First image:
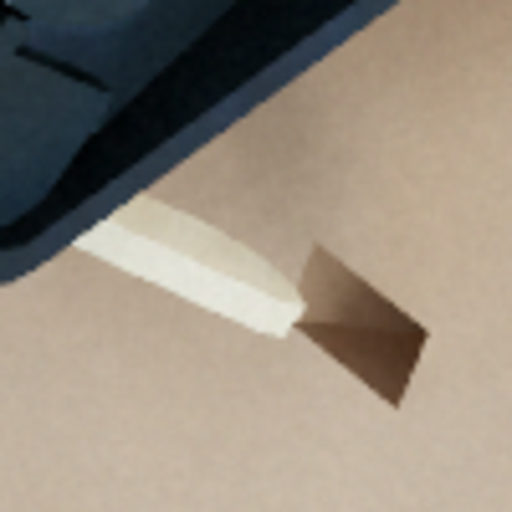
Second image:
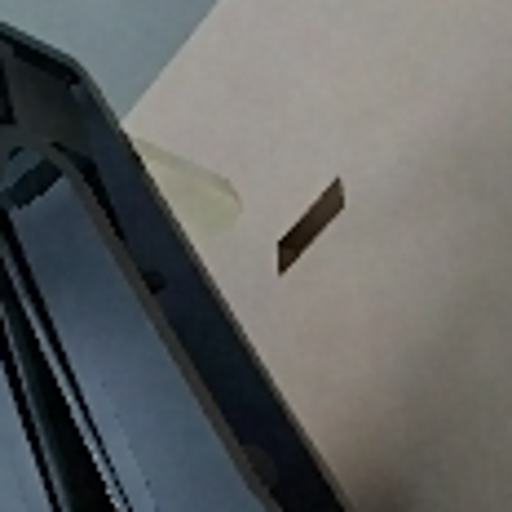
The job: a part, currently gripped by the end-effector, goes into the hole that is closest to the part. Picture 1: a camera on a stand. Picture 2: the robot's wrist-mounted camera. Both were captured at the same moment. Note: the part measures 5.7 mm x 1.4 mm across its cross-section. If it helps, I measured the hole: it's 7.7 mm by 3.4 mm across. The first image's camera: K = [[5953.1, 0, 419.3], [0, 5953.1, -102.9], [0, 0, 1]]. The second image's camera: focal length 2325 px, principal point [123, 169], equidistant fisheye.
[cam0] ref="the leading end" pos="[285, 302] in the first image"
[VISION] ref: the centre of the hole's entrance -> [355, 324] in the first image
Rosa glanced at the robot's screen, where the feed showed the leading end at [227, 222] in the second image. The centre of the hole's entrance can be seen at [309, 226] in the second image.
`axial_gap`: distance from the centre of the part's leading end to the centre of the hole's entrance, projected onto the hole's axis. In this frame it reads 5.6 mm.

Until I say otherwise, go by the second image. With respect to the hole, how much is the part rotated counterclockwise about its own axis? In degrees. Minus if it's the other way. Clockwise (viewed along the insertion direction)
-4
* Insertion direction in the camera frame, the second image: [0.85, 0.39, 0.35]
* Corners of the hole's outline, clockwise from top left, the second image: [341, 172], [344, 207], [279, 279], [276, 243]
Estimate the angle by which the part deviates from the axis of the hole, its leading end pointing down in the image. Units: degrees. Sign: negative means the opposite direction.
-1
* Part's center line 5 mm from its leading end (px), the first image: [188, 256]
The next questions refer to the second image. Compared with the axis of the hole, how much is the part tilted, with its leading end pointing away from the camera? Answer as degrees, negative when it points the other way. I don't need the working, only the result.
15
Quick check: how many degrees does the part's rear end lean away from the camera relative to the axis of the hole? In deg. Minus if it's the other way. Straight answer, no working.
-15
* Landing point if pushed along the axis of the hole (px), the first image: [392, 315]
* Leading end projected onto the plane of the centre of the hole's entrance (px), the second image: [297, 254]
